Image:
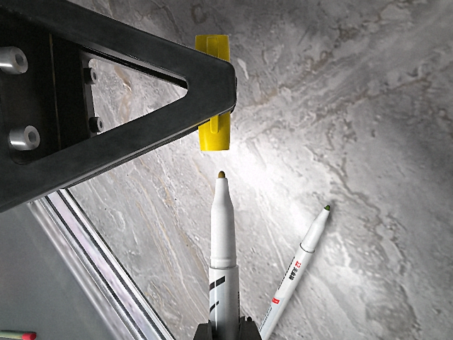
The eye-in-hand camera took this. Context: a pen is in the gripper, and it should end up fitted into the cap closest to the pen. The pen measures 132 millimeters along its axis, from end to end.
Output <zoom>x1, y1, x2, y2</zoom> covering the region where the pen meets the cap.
<zoom>150, 120, 290, 260</zoom>
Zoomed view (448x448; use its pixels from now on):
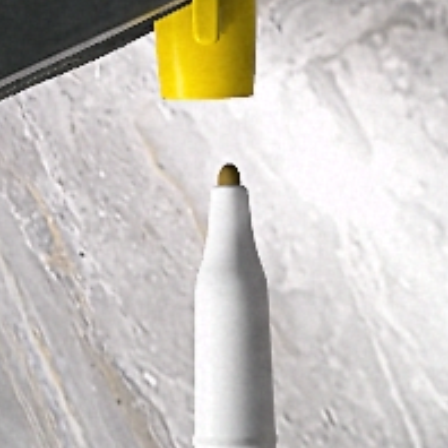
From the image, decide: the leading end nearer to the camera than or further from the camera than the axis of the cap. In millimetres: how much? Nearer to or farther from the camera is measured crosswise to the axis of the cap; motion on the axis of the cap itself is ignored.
Hard to tell from this view: probably between 14 mm nearer and 2 mm further. I'd look again from closer, or from another side.
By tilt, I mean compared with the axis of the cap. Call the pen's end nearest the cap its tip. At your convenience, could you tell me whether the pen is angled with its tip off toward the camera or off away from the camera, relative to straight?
Away
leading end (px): (228, 162)
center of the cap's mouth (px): (207, 96)
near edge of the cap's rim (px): (207, 99)
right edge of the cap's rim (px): (248, 95)
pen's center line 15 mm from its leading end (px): (232, 300)
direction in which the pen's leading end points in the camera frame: [-0.03, -0.99, 0.14]
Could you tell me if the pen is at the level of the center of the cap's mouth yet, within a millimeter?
no
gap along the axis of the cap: 7 mm
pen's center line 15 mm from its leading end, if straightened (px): (231, 294)
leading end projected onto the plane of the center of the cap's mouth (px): (227, 100)
